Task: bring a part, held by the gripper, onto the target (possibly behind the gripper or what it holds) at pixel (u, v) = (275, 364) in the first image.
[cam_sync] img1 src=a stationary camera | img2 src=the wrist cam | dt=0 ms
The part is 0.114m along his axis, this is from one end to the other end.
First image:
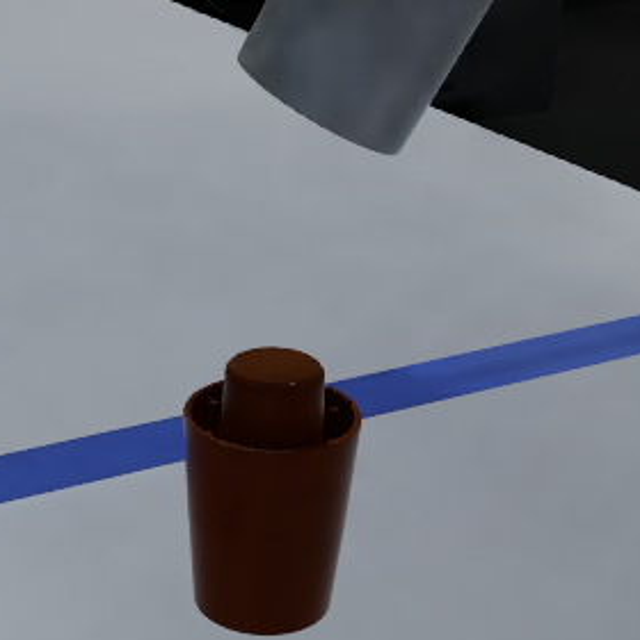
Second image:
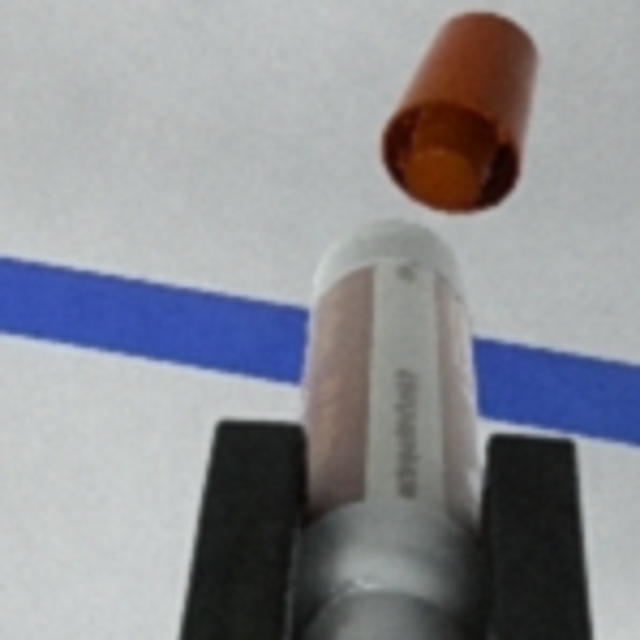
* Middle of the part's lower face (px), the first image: (317,105)
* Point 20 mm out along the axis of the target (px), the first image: (285,167)
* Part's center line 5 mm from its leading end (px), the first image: (345,57)
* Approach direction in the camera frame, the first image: [-0.02, 0.86, 0.51]
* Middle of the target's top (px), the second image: (440,183)
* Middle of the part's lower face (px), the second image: (390,292)
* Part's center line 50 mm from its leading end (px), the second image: (386,453)
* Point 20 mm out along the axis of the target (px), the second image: (404,286)
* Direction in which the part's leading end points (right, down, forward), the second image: [0.03, -0.28, 0.96]
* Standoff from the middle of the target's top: 25.2 mm
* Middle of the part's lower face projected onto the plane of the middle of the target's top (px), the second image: (437,160)
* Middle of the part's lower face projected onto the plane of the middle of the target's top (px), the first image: (302,356)
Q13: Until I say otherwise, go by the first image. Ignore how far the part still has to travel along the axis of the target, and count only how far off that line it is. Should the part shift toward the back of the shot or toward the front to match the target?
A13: Toward the front
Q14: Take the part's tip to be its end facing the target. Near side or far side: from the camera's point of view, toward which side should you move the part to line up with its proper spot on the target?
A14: Near side
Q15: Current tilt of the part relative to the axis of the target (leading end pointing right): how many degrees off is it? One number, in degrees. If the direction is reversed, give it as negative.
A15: -27
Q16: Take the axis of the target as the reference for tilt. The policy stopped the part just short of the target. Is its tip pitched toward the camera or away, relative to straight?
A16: Its tip is pitched toward the camera.
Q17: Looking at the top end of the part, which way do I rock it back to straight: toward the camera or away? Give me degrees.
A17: Toward the camera, 4°
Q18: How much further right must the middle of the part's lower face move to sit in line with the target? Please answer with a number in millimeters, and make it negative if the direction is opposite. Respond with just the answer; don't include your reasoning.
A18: -2.6
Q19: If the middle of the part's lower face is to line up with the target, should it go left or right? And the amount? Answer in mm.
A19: Left, 2.6 mm
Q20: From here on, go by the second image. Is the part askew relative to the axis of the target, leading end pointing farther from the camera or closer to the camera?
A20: Farther
